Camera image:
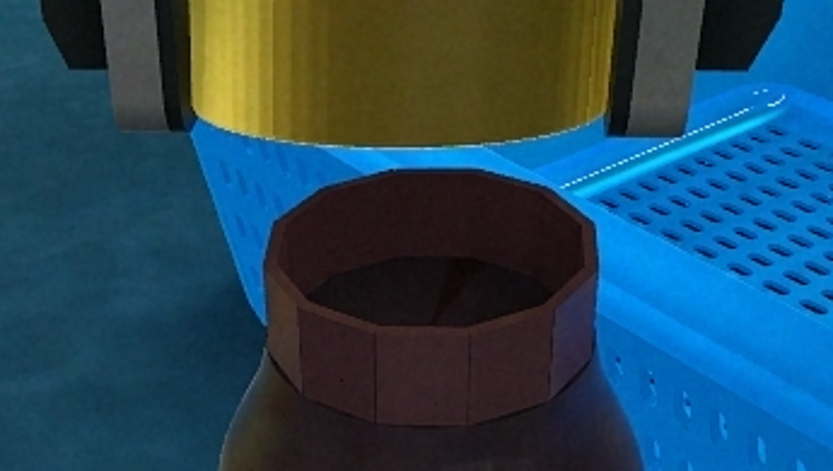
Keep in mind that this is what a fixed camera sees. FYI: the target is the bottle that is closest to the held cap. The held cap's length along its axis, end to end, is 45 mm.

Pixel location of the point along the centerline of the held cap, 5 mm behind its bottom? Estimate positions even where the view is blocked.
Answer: (398, 51)
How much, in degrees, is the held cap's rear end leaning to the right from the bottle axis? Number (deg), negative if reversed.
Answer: 2
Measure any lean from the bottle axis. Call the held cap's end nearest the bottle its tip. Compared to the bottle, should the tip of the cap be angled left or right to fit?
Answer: Right.
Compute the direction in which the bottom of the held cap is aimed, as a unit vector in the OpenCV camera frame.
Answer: [0.03, 0.92, 0.40]
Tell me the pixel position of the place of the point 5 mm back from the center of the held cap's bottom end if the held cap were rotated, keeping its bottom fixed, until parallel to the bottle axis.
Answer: (396, 54)
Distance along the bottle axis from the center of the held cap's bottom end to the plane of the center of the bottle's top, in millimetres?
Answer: 14.8 mm
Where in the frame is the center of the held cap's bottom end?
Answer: (396, 103)
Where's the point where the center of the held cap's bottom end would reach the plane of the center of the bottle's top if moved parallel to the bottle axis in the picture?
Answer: (397, 234)
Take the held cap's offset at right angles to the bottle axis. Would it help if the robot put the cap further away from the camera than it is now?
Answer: No
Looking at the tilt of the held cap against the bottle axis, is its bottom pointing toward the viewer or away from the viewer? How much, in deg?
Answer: Toward, 14°
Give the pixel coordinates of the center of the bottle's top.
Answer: (429, 244)
